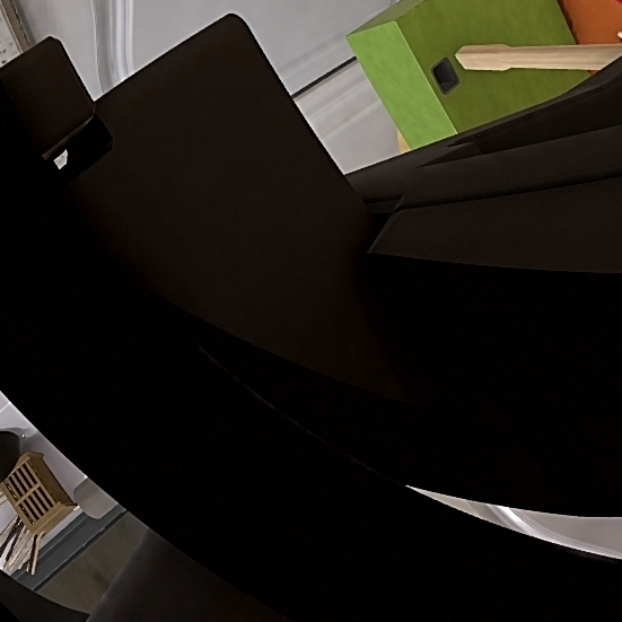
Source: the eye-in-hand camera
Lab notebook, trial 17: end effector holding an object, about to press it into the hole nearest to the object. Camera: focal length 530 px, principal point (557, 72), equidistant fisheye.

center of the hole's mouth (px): (445, 75)
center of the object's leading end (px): (464, 57)
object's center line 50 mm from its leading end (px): (546, 57)
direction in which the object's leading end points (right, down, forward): [-0.59, -0.02, 0.81]
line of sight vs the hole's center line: 38.9°
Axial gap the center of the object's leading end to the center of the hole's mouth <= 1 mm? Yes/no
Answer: no
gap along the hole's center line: 13.5 mm
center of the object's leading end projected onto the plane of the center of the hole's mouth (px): (440, 61)
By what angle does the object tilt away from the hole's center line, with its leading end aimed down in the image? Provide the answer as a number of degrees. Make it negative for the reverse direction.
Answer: -4.6
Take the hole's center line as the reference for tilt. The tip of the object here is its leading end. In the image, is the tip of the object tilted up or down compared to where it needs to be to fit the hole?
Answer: up
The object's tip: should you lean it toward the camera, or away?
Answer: toward
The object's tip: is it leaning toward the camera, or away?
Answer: away
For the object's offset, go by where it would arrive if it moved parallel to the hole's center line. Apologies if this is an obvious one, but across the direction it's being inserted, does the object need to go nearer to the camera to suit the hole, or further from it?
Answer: further
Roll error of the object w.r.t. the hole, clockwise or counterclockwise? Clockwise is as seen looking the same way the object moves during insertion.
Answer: counterclockwise
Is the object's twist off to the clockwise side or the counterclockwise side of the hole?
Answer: counterclockwise
